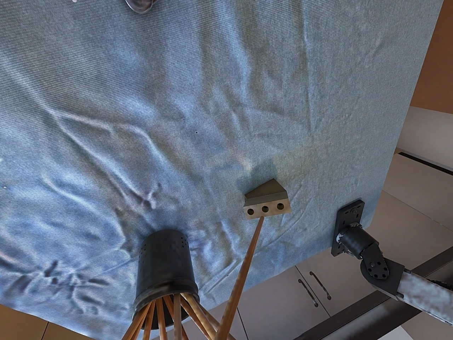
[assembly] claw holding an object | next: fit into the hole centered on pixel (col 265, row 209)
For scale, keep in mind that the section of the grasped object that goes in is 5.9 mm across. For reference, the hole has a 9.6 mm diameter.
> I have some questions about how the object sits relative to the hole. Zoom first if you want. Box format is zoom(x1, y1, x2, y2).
zoom(220, 180, 320, 280)
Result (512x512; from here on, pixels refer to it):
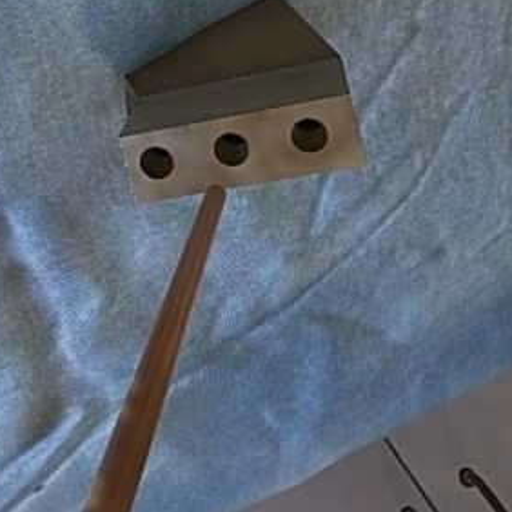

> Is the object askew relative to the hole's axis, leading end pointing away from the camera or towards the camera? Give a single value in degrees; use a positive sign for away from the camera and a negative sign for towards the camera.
-7

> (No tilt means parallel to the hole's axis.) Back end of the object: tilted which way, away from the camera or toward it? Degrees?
Away from the camera, 7°

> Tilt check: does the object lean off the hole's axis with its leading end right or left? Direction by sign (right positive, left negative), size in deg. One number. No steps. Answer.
5

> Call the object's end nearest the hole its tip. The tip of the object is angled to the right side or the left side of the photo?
It is angled to the right side.

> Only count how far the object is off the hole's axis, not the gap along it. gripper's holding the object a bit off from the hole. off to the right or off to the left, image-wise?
to the left

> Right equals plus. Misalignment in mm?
-2.0 mm

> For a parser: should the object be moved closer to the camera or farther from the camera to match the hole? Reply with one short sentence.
It should be moved closer to the camera.

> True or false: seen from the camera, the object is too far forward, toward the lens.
False
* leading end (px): (216, 192)
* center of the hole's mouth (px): (231, 149)
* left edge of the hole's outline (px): (213, 146)
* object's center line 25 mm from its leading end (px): (199, 241)
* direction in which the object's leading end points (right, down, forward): [0.34, -0.25, 0.91]
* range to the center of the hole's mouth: 27.6 cm
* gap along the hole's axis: 11.8 mm
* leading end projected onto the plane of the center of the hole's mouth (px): (219, 175)
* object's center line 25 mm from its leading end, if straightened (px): (210, 231)
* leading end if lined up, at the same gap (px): (229, 164)
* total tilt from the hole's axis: 9°
